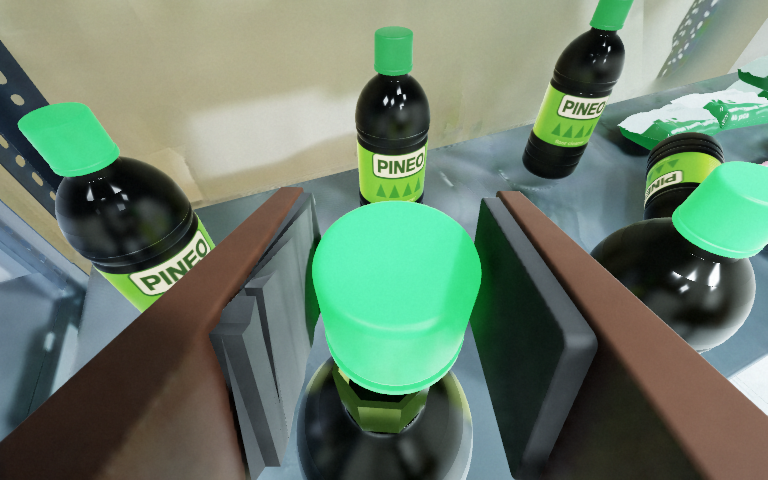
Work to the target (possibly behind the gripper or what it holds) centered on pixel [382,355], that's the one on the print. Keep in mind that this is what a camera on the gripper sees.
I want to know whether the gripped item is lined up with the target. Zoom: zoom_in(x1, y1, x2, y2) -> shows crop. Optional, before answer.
zoom_in(270, 190, 500, 420)
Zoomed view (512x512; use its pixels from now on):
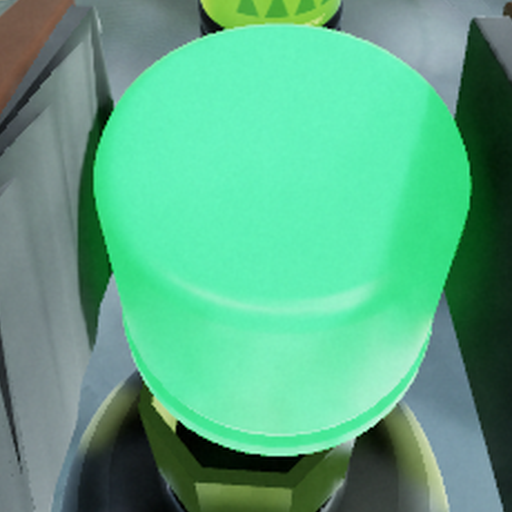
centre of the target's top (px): (251, 369)
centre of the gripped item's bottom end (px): (276, 297)
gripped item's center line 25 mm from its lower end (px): (281, 144)
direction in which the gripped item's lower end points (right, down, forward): [0.01, 0.65, 0.76]
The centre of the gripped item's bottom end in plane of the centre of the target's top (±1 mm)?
no
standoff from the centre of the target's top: 10 mm
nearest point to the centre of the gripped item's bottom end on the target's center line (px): (250, 325)
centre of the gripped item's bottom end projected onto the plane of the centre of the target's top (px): (274, 343)
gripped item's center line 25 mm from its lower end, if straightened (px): (282, 136)
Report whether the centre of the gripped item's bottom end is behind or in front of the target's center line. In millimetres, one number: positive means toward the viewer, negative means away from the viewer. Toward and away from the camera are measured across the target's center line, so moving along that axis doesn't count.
-3
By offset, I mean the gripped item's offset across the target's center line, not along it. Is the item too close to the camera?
No.
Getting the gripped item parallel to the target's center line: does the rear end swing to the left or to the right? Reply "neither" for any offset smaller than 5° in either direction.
neither
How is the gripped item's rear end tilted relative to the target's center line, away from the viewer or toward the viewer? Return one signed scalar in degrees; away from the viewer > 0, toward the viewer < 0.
-2
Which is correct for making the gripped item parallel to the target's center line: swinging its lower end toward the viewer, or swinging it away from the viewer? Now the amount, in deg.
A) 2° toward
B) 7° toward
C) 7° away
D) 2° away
A
